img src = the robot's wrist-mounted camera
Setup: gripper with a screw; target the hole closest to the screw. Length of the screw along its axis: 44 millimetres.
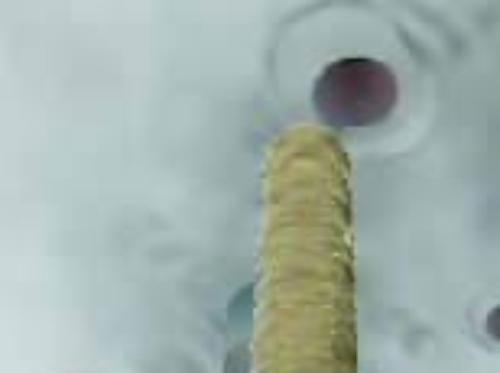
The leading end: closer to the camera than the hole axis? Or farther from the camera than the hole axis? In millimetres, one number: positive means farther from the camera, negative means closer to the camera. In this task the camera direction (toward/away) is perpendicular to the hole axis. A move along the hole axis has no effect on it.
-1
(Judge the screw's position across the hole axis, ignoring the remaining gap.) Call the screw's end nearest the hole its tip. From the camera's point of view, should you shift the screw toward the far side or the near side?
The far side
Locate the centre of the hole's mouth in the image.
(356, 94)
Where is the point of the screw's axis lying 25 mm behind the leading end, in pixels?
(306, 347)
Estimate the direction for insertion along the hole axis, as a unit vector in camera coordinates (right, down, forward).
[-0.04, -0.63, 0.78]
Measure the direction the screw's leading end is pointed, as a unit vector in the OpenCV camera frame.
[-0.03, -0.63, 0.78]
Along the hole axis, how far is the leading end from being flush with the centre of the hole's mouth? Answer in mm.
9 mm
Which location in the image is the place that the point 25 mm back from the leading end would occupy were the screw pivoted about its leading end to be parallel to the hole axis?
(311, 347)
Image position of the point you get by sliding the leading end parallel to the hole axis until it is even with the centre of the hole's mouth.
(306, 90)
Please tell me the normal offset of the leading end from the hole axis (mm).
5 mm
